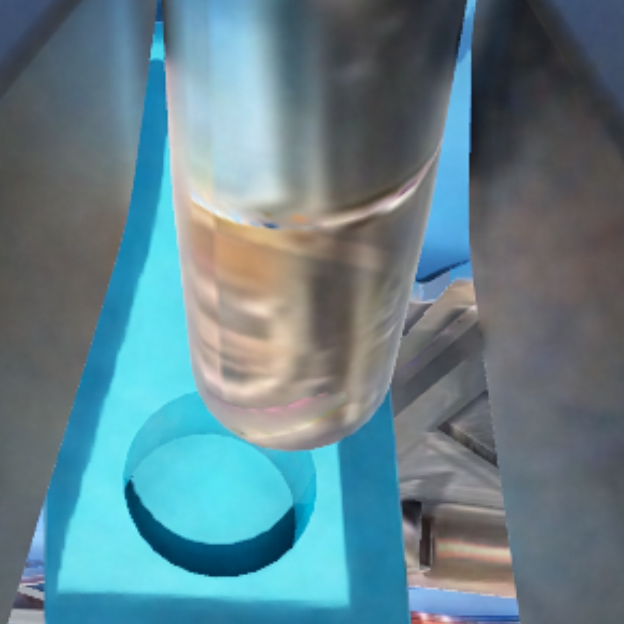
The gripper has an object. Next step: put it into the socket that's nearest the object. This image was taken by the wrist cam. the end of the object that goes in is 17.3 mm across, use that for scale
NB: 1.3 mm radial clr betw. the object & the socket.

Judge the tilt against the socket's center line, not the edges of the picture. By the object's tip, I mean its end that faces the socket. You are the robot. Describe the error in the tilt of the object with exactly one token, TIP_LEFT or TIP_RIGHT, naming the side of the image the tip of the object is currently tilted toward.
TIP_RIGHT
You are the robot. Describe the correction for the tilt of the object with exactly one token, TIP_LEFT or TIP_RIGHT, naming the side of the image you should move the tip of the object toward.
TIP_LEFT
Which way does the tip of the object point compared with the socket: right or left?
Right
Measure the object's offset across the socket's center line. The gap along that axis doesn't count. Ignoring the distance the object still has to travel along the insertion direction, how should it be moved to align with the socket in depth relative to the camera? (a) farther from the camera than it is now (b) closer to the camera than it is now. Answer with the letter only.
b
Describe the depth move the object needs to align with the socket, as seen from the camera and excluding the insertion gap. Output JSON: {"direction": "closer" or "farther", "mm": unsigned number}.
{"direction": "closer", "mm": 3.4}
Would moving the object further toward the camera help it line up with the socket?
Yes
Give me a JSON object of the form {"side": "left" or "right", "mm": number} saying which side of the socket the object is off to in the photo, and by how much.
{"side": "right", "mm": 2.5}
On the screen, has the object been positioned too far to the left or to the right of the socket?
It has been positioned too far to the right.
